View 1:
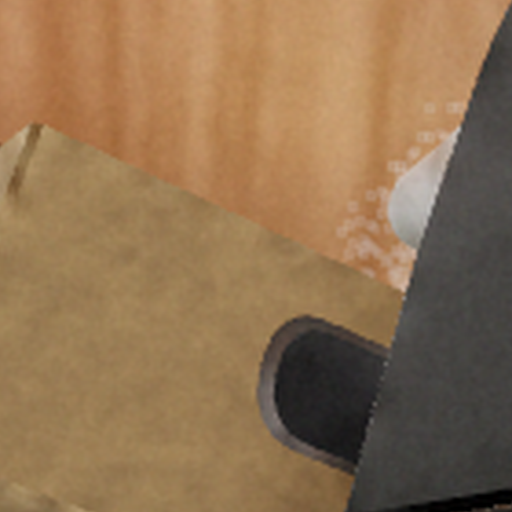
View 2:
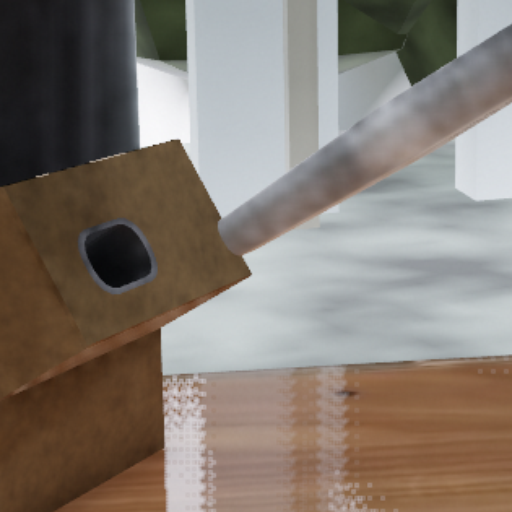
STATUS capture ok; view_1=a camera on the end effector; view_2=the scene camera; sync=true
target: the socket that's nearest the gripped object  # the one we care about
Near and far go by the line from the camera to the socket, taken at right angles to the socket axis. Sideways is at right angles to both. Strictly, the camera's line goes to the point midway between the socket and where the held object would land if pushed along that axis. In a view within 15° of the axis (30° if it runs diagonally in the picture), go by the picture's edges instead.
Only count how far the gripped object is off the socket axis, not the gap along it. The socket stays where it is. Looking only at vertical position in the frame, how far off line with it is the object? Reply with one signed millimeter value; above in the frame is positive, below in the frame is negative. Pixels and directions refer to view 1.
+8 mm

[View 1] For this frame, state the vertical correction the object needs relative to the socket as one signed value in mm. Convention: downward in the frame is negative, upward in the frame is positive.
-8 mm
